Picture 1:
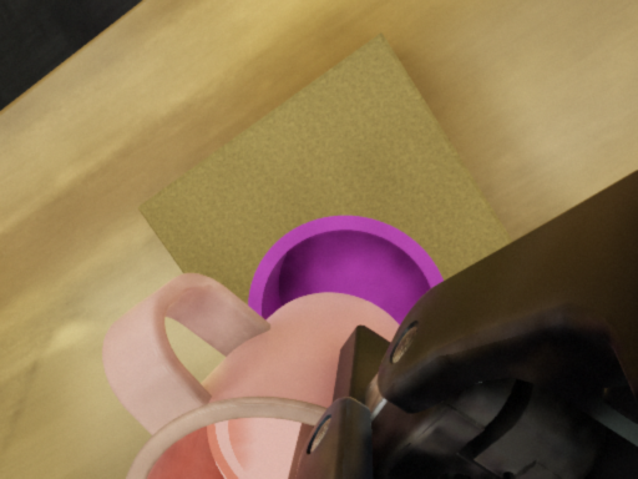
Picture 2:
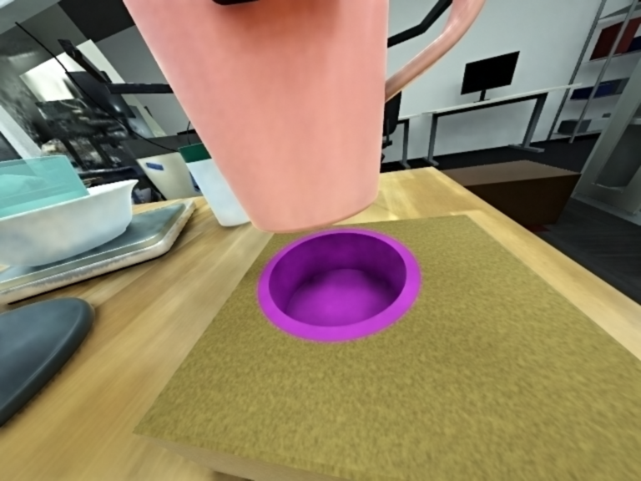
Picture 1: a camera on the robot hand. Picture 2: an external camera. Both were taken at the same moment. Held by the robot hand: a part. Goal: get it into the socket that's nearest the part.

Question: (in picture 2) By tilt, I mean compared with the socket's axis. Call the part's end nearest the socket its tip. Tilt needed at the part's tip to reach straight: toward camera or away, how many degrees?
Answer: Away, 5°
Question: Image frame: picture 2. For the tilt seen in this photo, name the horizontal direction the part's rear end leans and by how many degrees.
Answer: Left, 3°
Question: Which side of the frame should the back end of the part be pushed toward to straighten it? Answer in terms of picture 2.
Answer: Right
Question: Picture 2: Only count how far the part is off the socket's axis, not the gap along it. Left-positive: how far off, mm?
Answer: 3.4 mm
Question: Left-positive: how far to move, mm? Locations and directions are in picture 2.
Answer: -3.4 mm
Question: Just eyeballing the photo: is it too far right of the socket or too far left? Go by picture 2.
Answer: It's too far left.
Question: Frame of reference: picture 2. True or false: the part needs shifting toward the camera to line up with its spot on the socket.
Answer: True
